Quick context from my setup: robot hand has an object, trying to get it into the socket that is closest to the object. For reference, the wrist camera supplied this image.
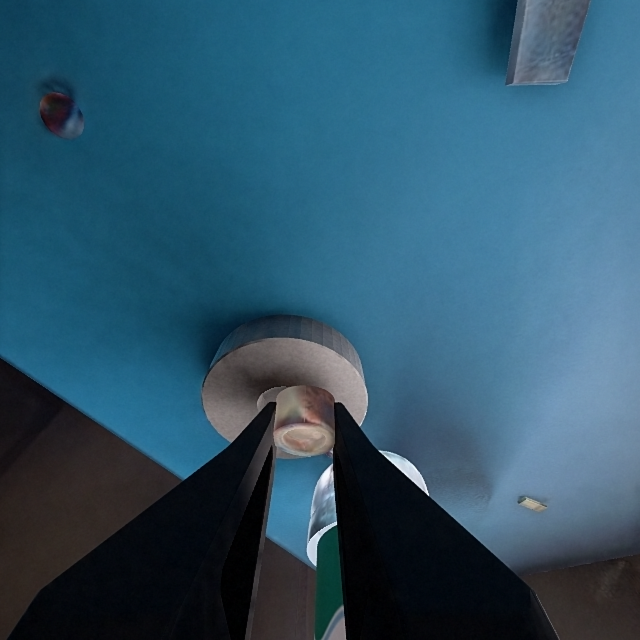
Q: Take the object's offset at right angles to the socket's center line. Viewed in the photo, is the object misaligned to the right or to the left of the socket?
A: Right
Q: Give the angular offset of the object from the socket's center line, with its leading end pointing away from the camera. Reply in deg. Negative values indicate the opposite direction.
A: -13.2
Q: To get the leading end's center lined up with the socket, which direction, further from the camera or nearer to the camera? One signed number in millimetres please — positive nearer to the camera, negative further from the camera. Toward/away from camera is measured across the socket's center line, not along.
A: -9
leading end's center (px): [305, 401]
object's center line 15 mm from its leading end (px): [303, 441]
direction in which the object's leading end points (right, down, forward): [0.01, -0.69, 0.73]
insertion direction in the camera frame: [-0.01, -0.50, 0.86]
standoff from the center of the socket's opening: 6 mm
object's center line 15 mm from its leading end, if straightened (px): [304, 435]
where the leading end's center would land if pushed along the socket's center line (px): [306, 391]
